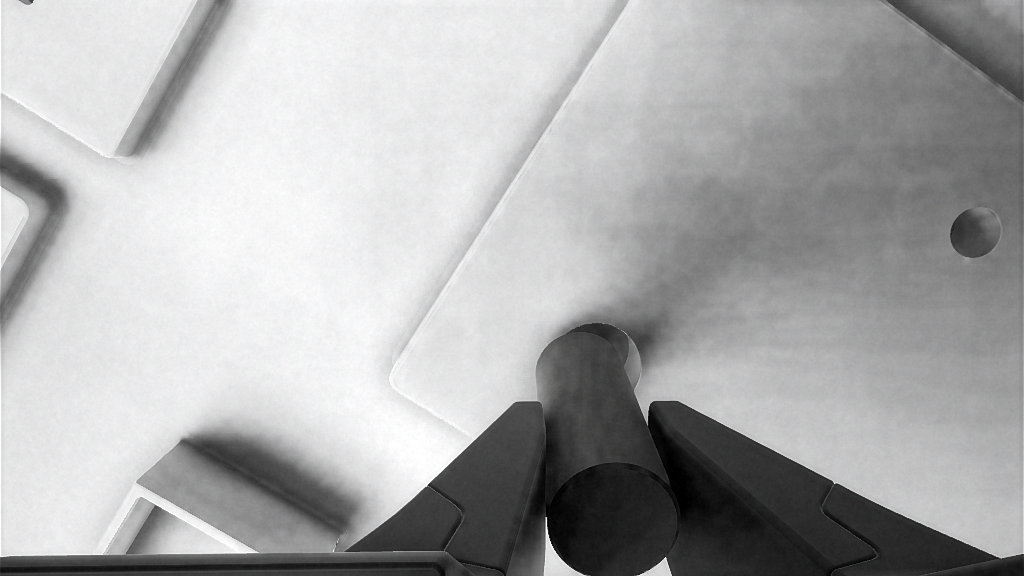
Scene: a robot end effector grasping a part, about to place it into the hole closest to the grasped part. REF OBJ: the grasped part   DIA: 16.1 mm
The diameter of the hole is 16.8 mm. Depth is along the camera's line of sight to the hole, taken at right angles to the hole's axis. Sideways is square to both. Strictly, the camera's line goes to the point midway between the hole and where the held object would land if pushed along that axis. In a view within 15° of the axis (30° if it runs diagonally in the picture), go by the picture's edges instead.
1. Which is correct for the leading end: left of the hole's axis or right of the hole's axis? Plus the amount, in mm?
3.2 mm left
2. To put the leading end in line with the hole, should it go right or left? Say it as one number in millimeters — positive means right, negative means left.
+3.2
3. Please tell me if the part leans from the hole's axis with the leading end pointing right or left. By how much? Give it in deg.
1.9° right
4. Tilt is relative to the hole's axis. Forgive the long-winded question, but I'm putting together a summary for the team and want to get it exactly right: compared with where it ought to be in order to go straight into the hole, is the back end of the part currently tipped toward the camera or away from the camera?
Away
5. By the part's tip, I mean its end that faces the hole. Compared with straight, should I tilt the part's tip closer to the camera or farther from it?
Farther from the camera.
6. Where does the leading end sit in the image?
(579, 372)
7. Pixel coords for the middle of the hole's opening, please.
(595, 367)
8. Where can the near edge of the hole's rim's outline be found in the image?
(580, 326)
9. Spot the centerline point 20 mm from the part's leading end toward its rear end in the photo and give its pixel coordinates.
(589, 419)
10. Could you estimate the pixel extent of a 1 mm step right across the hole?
5.4
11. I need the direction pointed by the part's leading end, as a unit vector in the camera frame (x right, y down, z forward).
[0.00, -0.26, 0.97]
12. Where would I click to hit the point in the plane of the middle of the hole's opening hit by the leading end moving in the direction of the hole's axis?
(578, 369)
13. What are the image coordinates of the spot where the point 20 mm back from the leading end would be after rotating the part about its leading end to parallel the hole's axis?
(591, 410)
